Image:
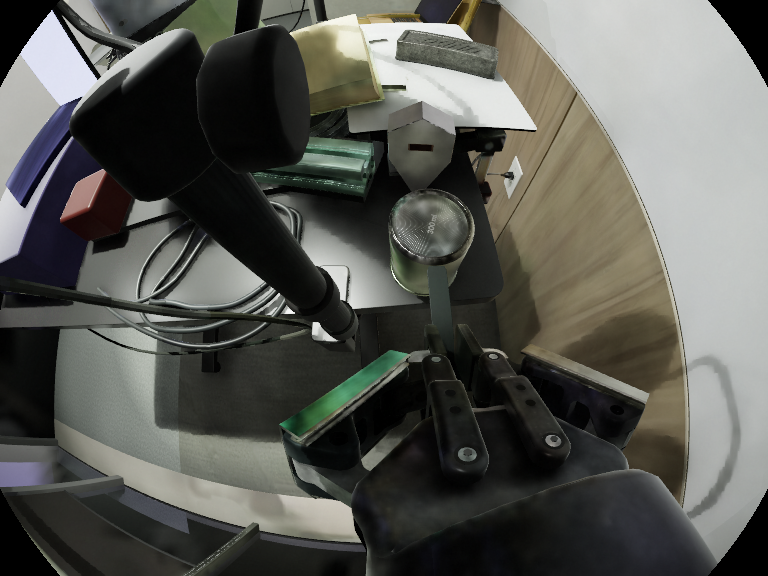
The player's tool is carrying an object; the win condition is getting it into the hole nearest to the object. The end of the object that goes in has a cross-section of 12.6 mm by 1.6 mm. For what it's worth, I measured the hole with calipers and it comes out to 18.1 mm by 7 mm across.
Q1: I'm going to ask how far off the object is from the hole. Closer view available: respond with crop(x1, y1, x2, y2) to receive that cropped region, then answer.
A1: crop(310, 60, 570, 320)
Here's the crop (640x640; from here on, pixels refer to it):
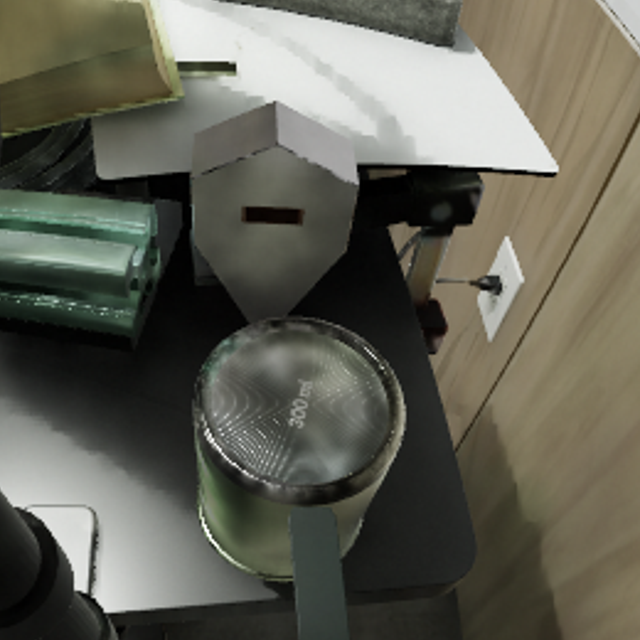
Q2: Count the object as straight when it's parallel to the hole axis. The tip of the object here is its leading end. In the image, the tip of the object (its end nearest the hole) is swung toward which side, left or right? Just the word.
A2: left
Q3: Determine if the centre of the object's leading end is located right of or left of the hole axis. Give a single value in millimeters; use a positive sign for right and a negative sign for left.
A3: +10
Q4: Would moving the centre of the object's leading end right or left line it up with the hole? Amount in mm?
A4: left, 10 mm
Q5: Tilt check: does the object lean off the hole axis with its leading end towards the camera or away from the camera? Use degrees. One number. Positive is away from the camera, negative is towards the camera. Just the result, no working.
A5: -2
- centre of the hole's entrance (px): (272, 215)
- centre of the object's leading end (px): (311, 507)
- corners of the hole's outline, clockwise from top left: (245, 206), (300, 209), (298, 224), (245, 221)
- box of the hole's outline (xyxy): [245, 206, 300, 224]
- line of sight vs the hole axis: 43°
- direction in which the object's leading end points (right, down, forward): [-0.03, -0.95, 0.31]
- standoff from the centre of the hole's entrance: 107 mm
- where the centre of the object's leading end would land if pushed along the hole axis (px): (301, 215)
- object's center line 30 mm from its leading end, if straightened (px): (311, 620)
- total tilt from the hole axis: 5°
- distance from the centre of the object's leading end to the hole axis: 10 mm
